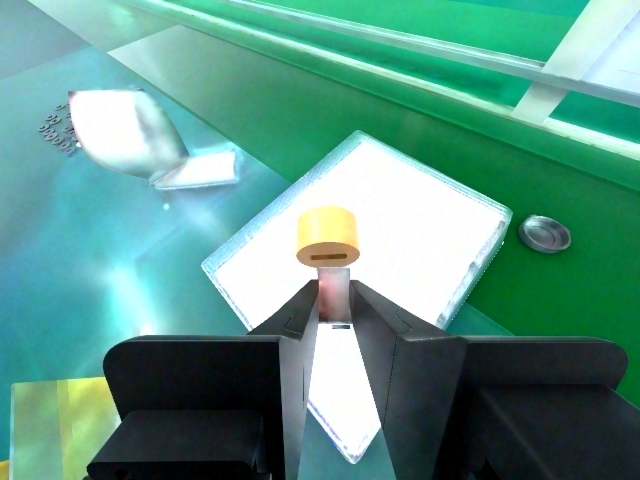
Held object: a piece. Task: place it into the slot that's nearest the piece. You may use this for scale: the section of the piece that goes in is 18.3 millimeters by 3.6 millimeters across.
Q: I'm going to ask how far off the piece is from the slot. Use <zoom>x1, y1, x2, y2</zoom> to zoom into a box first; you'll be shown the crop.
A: <zoom>280, 250, 390, 360</zoom>
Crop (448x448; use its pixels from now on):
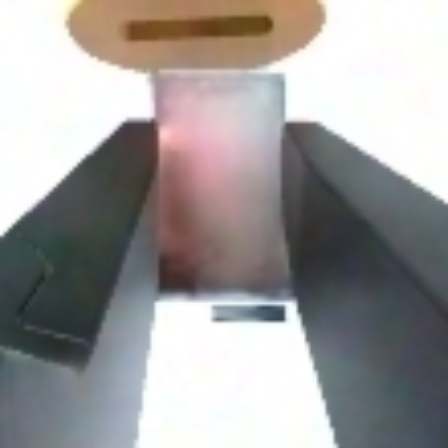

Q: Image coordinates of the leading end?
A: (214, 73)

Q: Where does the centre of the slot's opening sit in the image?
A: (195, 28)

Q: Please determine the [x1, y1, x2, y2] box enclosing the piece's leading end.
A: [146, 69, 283, 77]

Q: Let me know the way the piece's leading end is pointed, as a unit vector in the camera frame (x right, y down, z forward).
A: [0.00, -0.91, 0.41]

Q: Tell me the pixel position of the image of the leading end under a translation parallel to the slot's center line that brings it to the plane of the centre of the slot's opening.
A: (212, 27)

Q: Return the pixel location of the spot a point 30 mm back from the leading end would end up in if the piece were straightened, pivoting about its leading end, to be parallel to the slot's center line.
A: (226, 313)

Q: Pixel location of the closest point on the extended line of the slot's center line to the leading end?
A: (197, 74)

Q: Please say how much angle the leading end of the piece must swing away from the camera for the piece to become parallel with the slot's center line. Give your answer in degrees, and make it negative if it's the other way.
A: 5

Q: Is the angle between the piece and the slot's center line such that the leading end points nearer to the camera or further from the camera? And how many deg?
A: Nearer, 5°

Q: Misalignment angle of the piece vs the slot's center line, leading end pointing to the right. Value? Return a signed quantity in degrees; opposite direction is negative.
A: 1

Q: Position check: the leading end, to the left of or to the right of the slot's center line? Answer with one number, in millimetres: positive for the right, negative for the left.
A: 2.4

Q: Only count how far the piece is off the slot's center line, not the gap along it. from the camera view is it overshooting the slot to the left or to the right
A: to the right

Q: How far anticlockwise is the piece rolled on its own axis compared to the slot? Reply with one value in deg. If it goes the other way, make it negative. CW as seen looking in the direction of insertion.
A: -5

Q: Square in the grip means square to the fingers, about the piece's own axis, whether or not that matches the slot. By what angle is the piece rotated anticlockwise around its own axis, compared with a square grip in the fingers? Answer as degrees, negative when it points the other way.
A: 2
